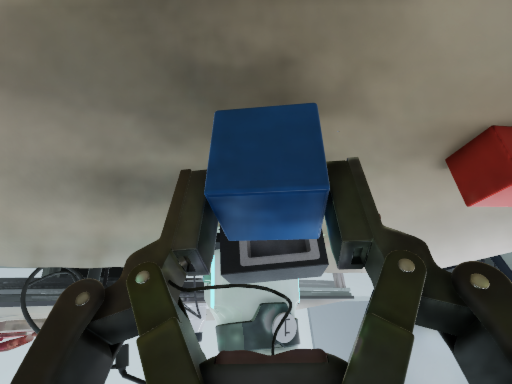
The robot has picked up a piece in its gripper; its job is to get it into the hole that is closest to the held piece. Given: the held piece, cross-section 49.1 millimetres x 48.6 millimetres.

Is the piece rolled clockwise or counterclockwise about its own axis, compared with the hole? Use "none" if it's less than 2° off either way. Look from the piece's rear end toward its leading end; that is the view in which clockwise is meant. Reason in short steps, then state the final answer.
Across its leading end, its midline runs from [230, 203] to [315, 199]
Matched to the hole, that would run from [230, 206] to [314, 196]
So it's rolled about 5° clockwise
Answer: Clockwise
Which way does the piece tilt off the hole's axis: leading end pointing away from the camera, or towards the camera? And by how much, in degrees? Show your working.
Leading end at [272, 201]
30 mm back along its center line: [268, 170]
If it were straight, that would be at [269, 175]
The difference has a component of 5.1 px away from the camera
At about 1.79 px/mm, that's 5.1 / 1.79 = 2.8 mm
Its rear end leans asin(2.8 / 30) = 5° that way, so its leading end points towards the camera
Answer: Towards, 5°
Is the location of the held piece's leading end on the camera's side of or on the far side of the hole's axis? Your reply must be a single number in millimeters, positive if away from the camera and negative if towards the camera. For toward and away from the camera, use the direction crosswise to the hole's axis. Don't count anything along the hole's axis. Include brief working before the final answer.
Leading end at [272, 201], hole at [275, 225]
Gap along the axis ≈ 75.3 mm
Pushed straight in, it lands at [276, 239]
Its miss has a component of 14.5 px towards the camera
Scale that way ≈ 1.16 px/mm
Offset = 14.5 / 1.16 = 12.5 mm
Answer: -12.5
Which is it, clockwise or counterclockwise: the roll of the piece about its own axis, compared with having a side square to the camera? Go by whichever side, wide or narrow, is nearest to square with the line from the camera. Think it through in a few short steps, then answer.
Across its leading end, its midline runs from [230, 203] to [315, 199]
Square to the camera, that would run from [230, 206] to [314, 196]
So it's rolled about 5° clockwise
Answer: Clockwise
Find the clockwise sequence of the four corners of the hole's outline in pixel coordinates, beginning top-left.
[244, 201], [301, 195], [311, 251], [247, 258]
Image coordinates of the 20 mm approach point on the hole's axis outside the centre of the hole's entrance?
[275, 216]
